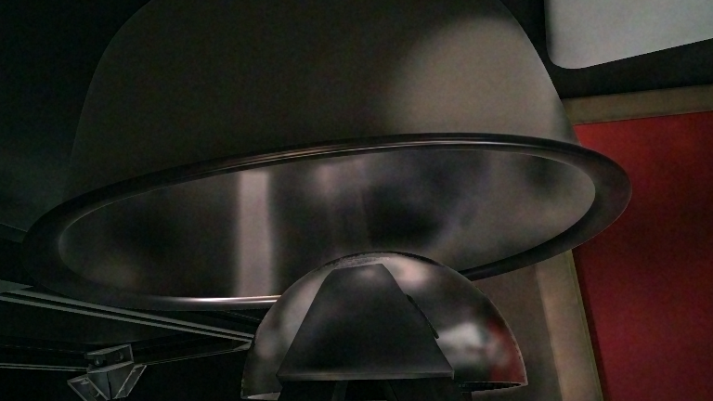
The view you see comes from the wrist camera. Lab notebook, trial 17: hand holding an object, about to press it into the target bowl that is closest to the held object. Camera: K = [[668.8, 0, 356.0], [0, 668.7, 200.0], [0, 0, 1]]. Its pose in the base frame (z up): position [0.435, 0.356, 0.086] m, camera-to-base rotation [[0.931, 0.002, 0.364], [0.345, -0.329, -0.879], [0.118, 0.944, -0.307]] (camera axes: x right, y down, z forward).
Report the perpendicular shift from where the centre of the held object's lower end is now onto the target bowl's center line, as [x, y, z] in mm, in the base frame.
[-10.2, 1.4, 0.0]

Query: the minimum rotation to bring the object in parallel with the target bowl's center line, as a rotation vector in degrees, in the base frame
[-1, 4, 0]

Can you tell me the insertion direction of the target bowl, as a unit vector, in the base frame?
[0.00, 0.00, -1.00]

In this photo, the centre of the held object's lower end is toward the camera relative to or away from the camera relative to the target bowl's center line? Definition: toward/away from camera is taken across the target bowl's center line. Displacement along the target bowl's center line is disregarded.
Away

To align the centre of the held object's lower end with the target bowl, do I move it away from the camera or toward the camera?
Toward

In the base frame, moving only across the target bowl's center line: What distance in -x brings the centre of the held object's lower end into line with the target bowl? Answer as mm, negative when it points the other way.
10.2

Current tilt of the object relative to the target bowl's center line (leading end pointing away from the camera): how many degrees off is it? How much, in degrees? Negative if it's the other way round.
0.5

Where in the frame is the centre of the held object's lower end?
x=376, y=258

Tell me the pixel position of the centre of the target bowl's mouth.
x=336, y=253

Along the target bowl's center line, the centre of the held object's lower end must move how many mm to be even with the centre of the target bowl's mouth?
1.3 mm

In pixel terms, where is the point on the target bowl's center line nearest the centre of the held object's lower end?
x=336, y=258

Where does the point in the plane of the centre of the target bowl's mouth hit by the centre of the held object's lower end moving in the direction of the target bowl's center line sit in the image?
x=375, y=253
